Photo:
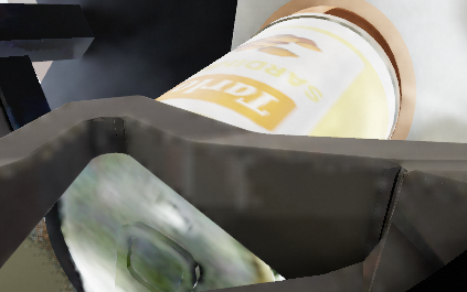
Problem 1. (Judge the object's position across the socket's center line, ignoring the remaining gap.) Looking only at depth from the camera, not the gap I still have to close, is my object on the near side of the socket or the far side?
It's on the near side.
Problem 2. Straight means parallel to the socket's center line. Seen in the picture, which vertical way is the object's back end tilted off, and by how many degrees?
Down, 14°
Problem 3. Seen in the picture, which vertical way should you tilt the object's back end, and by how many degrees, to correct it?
Up, 14°
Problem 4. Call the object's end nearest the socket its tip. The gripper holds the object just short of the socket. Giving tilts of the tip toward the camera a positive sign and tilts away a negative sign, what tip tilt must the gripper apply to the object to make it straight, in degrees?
+10°
